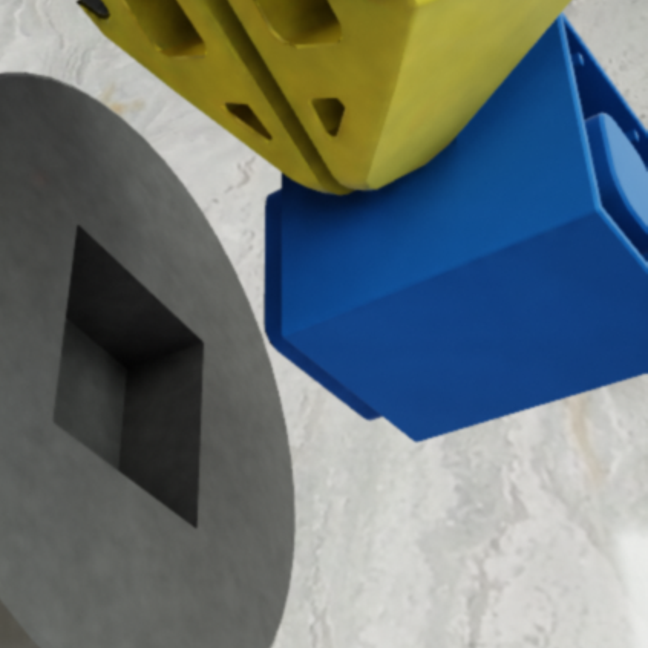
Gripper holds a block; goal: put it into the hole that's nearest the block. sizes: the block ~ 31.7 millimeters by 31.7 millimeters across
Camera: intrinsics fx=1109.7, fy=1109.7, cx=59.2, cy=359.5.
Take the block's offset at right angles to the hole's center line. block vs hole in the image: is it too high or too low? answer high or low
high

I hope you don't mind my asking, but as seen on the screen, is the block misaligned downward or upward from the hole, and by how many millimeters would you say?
Upward, 0.9 mm

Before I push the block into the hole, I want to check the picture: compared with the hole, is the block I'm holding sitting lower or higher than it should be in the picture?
higher

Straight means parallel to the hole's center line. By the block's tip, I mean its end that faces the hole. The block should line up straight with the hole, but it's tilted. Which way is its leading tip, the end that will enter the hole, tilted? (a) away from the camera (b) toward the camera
a

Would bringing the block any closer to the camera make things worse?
Yes

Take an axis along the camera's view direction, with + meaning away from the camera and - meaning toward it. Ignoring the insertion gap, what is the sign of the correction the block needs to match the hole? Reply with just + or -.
+

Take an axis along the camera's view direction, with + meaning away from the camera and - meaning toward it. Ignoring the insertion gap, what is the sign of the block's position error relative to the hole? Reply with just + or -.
-

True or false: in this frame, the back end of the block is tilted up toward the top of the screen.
True

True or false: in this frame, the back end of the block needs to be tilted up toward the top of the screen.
False

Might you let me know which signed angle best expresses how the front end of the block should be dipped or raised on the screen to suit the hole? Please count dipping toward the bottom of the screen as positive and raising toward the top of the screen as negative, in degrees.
-3°
